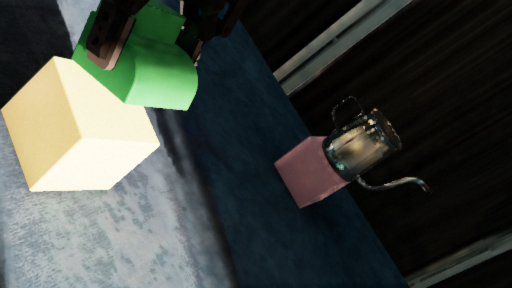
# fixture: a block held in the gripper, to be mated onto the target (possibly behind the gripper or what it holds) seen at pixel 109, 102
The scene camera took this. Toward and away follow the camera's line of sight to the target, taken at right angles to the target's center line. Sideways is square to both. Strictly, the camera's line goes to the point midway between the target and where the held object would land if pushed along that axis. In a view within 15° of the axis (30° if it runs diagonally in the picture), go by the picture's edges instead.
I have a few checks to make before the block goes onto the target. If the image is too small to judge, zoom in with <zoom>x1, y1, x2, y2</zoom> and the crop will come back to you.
<zoom>10, 0, 220, 210</zoom>
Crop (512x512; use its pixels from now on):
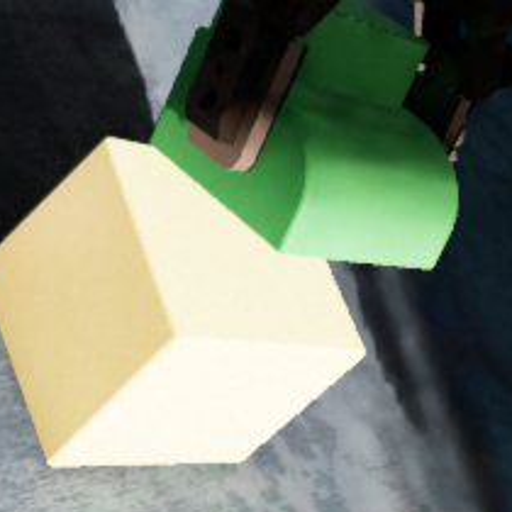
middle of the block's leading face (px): (295, 209)
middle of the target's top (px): (241, 248)
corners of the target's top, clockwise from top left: (98, 130), (290, 172), (369, 354), (180, 344)
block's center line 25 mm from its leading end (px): (331, 133)
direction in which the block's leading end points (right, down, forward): [-0.48, 0.84, 0.26]
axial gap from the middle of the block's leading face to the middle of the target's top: 24.5 mm
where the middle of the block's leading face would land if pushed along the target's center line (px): (244, 257)
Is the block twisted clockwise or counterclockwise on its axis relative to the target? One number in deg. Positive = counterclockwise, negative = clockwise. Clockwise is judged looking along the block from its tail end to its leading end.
+4
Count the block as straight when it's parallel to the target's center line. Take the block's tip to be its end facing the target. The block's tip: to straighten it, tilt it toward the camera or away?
Away, by 16°.
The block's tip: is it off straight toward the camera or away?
Toward, by 16°.
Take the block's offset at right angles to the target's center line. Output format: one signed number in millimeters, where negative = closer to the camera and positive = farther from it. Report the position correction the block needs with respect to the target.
2.0
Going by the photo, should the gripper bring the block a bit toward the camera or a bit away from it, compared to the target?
A bit away from the camera, 2.0 mm.
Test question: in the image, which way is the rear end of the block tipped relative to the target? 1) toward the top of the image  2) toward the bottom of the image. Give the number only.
1
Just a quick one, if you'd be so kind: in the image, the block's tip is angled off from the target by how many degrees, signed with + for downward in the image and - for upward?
+20°
